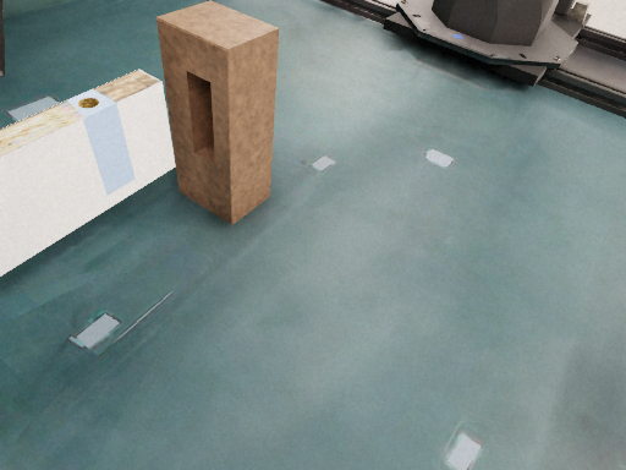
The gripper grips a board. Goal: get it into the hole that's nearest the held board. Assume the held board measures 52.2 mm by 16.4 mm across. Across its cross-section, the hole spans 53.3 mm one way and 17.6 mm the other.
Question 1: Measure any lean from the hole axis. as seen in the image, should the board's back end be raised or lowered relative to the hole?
it should be raised.

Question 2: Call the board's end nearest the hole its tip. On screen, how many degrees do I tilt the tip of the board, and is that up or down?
1.7°, down

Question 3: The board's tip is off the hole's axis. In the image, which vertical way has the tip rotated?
Up

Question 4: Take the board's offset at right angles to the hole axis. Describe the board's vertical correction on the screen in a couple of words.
Move it down

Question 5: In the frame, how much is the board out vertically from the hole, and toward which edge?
9.8 mm, toward the top edge
